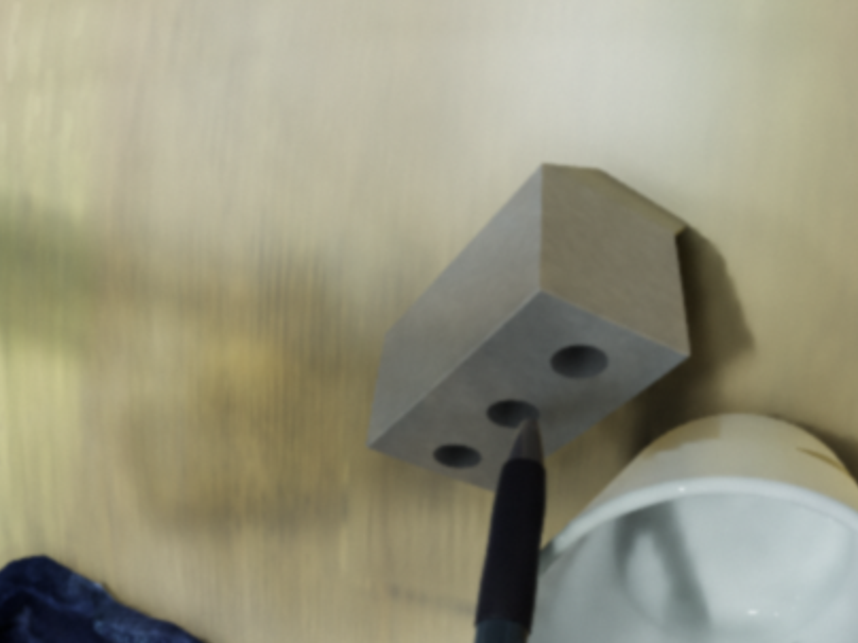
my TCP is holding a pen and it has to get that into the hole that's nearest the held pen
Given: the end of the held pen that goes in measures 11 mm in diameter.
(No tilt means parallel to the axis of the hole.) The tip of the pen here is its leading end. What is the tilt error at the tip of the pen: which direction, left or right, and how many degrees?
Right, 5°

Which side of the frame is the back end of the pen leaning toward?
Left

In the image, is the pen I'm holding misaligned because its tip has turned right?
Yes

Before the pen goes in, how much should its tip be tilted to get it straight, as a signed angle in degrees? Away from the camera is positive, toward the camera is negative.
-8°

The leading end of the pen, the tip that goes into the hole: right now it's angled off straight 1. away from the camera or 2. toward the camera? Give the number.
1

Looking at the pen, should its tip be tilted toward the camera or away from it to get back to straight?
toward

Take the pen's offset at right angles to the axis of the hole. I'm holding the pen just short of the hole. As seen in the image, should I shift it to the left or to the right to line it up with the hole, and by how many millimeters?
To the left, 4.0 mm

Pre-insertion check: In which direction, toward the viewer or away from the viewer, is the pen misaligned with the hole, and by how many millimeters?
Away from the viewer, 1.7 mm

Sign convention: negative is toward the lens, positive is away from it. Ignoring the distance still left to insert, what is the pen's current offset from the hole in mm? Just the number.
1.7

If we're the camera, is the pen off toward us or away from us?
away from us
